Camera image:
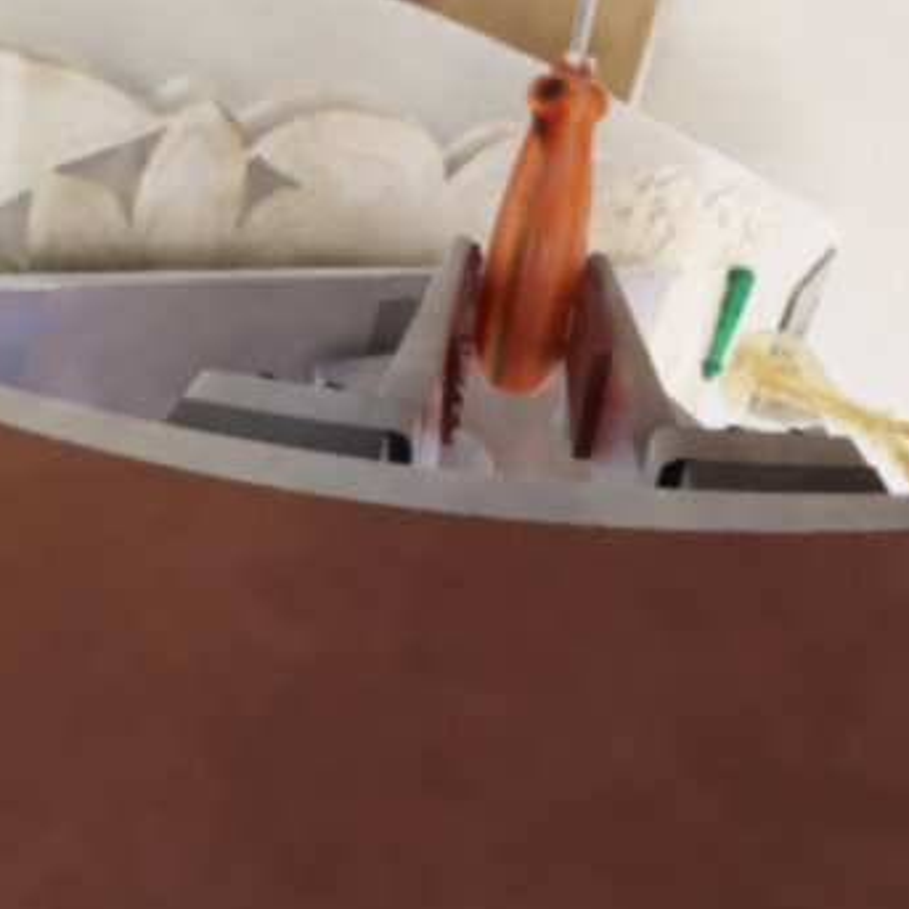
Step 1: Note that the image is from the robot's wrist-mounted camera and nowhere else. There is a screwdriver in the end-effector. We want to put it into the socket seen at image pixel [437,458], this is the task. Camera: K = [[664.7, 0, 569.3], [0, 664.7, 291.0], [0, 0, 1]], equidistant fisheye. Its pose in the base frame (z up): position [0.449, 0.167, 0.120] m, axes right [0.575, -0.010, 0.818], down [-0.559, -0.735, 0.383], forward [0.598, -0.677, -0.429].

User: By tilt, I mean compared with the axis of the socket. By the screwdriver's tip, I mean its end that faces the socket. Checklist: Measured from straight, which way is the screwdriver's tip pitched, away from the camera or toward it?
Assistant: The tip is pitched 9° toward the camera.

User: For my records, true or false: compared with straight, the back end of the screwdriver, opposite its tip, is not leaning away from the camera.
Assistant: False
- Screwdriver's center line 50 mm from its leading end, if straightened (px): (555, 161)
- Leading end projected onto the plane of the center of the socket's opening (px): (500, 444)
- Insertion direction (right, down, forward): [-0.20, 0.89, 0.41]

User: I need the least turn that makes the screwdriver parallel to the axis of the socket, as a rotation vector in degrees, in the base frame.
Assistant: [5, -2, 8]
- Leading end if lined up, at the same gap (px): (444, 400)
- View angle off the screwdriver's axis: 66°

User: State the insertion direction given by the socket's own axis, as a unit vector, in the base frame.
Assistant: [-0.36, -0.93, 0.00]
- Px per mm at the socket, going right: 4.6

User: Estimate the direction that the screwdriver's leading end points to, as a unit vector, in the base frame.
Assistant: [-0.49, -0.87, 0.09]
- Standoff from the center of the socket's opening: 15.6 mm
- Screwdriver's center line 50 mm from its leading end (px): (556, 154)
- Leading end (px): (511, 388)

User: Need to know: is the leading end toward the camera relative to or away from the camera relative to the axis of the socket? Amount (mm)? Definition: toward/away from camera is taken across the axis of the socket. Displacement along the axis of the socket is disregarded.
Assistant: Away, 8.5 mm

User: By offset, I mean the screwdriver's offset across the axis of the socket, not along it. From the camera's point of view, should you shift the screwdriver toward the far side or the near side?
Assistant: The near side

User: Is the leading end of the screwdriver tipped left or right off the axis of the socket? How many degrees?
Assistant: 0°

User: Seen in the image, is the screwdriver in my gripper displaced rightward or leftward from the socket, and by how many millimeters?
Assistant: Rightward, 13.2 mm

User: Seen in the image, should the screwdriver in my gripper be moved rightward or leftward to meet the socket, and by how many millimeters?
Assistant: Leftward, 13.2 mm

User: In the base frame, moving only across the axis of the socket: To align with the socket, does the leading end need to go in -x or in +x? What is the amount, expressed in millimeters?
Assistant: -x, 13.5 mm
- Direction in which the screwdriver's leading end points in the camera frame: [-0.20, 0.95, 0.26]
